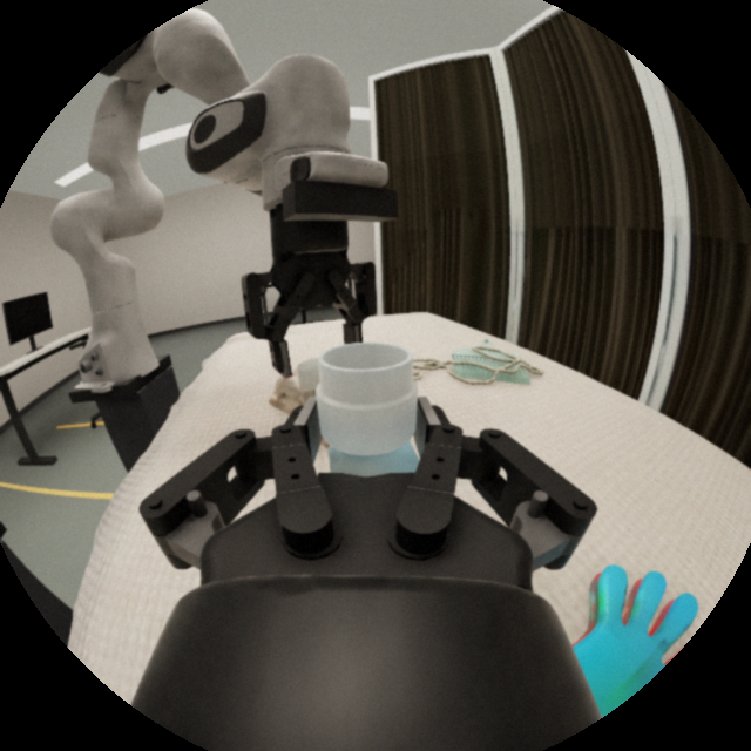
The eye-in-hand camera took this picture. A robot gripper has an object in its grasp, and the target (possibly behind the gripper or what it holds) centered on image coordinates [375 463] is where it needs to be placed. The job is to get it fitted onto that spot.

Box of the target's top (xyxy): [328, 434, 432, 501]
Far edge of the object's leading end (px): (367, 406)
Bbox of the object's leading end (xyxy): [321, 406, 415, 456]
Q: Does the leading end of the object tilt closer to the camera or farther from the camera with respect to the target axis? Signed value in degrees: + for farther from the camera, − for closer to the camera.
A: -1
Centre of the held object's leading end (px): (368, 428)
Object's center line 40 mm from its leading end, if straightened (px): (363, 356)
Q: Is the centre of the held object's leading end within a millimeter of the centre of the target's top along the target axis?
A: No
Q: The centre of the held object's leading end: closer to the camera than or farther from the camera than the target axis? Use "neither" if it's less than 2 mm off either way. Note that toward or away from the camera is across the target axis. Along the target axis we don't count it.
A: Farther
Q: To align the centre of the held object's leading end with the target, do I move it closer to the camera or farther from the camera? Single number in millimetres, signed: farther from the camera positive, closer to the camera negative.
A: -3.2
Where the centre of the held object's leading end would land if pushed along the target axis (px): (370, 460)
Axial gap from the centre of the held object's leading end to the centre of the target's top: 22.4 mm
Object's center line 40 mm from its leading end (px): (365, 356)
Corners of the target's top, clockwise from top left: (328, 445), (406, 434), (432, 484), (333, 501)
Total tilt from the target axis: 1°
